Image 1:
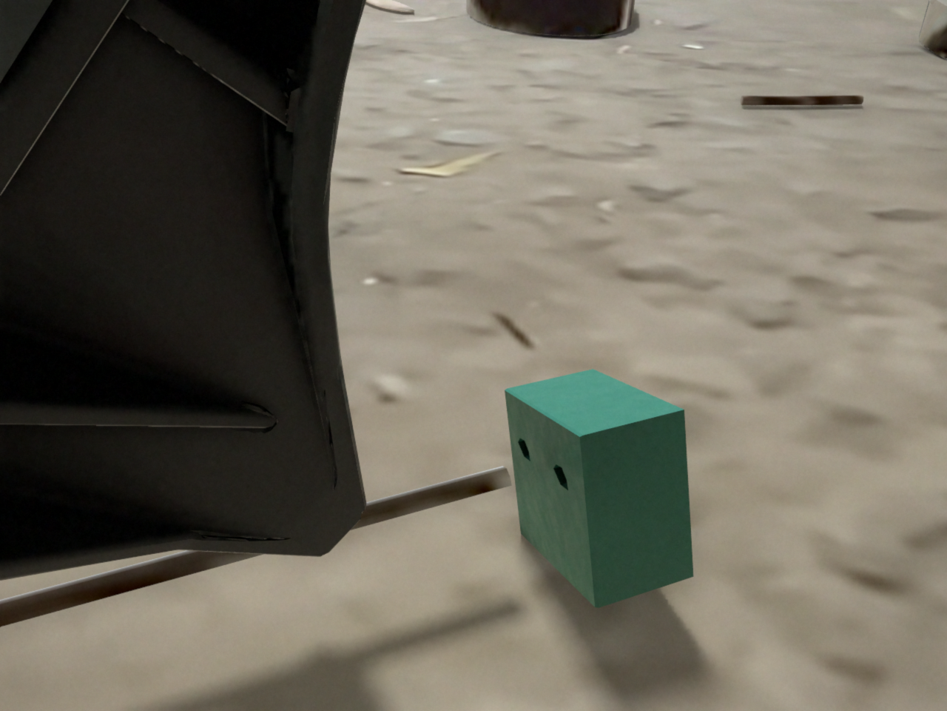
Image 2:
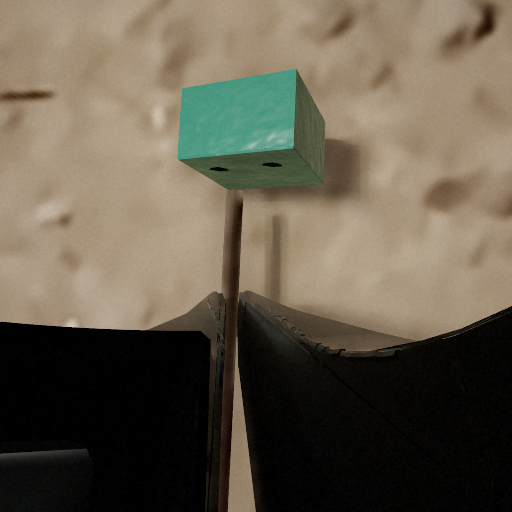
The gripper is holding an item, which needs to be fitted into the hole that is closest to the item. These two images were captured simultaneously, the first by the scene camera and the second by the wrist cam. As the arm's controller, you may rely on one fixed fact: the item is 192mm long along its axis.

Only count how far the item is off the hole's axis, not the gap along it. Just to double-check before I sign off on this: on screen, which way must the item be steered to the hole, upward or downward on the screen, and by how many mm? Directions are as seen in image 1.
Upward, 4.1 mm
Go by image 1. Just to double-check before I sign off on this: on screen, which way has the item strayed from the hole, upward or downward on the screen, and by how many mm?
Downward, 4.1 mm
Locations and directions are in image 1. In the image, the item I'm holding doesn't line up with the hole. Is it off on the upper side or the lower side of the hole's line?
lower
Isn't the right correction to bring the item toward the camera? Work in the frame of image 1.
No
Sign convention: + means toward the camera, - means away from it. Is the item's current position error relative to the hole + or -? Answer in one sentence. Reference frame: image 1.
The error is +.
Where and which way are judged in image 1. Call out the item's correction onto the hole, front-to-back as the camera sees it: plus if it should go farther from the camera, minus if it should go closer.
+3.0 mm
